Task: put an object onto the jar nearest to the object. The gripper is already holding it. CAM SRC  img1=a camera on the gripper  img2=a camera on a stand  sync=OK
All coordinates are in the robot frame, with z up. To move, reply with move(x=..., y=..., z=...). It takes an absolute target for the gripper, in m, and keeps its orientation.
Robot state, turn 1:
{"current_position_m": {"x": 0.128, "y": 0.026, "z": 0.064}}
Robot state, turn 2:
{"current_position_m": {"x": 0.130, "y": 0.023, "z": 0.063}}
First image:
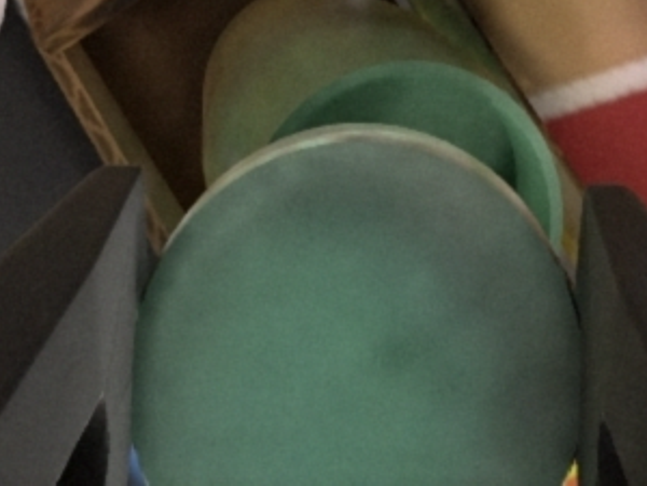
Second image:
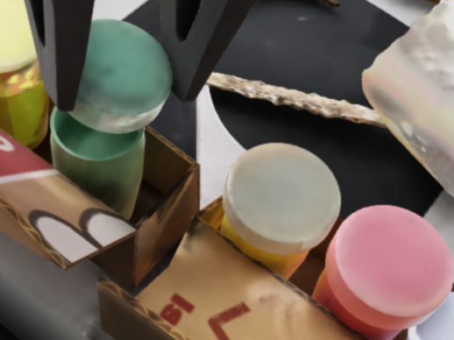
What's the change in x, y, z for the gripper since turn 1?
{"x": 0.002, "y": -0.003, "z": -0.001}
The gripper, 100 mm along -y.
move(x=0.130, y=-0.077, z=0.063)
